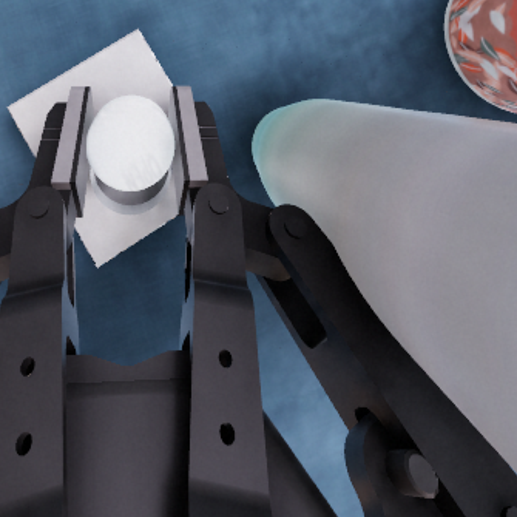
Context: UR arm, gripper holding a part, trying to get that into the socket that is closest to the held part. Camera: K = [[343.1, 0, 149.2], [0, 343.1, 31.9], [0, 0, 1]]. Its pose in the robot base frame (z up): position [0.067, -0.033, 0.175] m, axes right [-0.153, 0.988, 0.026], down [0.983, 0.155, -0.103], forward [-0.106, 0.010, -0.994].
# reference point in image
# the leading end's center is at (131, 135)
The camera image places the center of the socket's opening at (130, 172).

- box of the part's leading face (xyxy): [90, 95, 170, 177]
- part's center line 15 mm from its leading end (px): (130, 144)
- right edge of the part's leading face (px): (171, 135)
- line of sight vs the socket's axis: 16°
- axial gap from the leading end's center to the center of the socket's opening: 14.0 mm
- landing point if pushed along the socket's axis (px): (132, 129)
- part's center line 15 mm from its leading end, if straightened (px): (129, 144)
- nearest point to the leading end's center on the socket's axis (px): (129, 184)
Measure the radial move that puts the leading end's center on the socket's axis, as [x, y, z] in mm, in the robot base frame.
[17.6, 2.2, 0.0]
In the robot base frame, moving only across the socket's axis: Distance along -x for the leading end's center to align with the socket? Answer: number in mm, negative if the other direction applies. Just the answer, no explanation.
-17.6
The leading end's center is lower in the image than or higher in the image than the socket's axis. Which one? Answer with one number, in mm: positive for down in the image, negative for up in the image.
-17.7
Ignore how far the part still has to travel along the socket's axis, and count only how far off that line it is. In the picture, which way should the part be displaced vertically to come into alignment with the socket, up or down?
Down
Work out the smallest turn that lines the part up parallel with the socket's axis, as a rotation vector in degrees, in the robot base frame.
[1, 0, 0]
